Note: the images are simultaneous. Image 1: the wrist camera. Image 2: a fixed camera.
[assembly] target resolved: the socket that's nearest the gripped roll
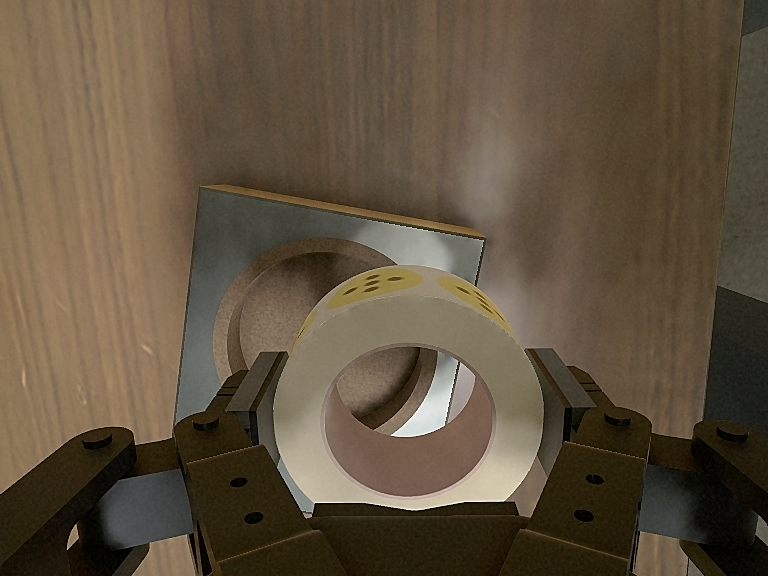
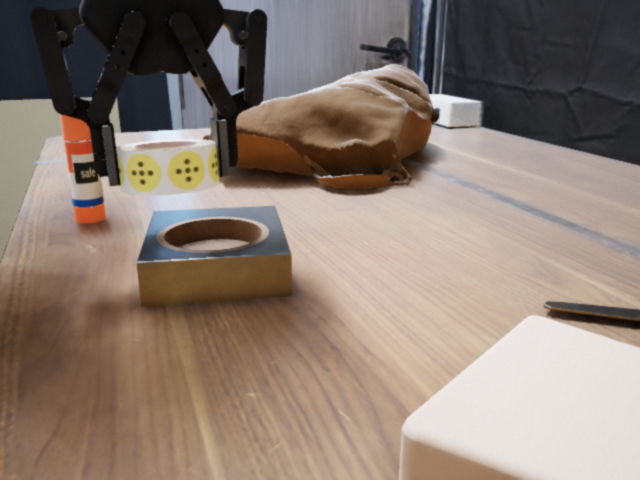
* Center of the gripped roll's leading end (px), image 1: (405, 374)
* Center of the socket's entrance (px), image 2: (213, 233)
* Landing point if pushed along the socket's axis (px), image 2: (175, 239)
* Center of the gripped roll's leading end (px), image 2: (170, 186)
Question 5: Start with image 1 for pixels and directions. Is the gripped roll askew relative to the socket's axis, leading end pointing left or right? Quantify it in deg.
1° left
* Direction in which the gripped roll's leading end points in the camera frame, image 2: [0.04, 0.96, 0.26]
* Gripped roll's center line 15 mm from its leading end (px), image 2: (168, 163)
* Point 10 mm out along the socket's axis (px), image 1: (321, 358)
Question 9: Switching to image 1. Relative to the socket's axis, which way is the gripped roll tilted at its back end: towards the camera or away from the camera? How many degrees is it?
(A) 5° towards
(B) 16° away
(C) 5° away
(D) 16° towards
C
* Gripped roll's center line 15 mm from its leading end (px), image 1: (406, 399)
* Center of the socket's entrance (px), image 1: (325, 349)
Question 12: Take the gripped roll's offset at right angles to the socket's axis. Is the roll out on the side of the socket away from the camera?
No
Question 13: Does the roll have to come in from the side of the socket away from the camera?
No
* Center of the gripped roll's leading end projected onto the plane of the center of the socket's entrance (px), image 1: (403, 336)
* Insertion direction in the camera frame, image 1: [0.02, -0.20, 0.98]
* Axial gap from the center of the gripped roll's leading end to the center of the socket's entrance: 37.4 mm
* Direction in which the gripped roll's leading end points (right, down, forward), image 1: [0.01, -0.28, 0.96]
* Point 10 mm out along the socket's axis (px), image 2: (212, 219)
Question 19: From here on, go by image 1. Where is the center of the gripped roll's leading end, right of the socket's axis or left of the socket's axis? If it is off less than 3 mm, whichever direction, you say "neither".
Right
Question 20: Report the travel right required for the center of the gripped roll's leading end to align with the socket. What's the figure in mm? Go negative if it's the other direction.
-25.7
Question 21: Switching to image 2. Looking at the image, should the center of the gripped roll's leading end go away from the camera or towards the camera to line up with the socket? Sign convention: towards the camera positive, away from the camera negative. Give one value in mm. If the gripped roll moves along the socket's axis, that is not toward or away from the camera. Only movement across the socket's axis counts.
-8.0
